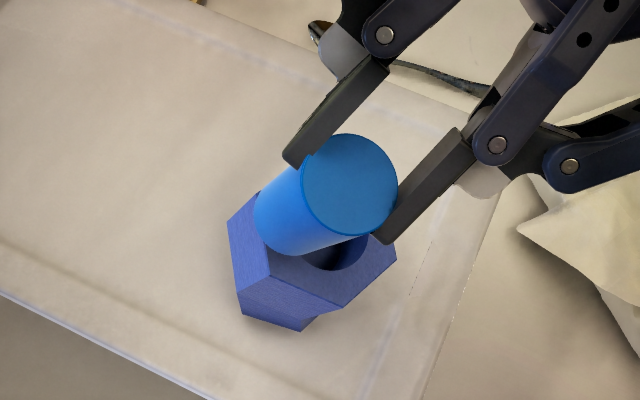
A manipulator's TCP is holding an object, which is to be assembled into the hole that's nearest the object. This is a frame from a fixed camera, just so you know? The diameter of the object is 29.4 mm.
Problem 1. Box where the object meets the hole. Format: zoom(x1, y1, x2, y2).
zoom(150, 60, 430, 340)
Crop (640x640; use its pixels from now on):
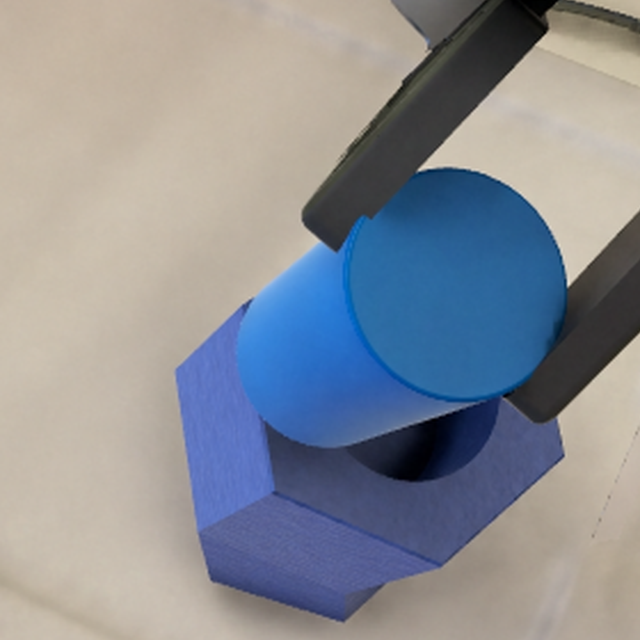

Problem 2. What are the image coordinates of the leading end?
(325, 355)

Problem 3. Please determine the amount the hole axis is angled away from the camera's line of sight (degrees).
26

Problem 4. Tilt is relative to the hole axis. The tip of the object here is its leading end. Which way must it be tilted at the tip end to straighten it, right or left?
left

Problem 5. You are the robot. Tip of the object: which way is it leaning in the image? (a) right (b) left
a

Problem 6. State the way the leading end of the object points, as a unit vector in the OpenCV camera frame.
[-0.32, 0.17, 0.93]

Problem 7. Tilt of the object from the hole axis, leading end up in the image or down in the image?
Up

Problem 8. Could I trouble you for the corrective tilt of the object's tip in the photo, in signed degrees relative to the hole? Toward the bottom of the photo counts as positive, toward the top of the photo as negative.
+5°

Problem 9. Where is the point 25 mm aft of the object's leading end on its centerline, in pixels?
(374, 329)

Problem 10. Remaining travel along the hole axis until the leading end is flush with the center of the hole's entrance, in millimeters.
11.3 mm

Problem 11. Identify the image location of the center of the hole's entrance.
(409, 382)

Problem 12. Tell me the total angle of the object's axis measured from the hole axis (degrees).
6
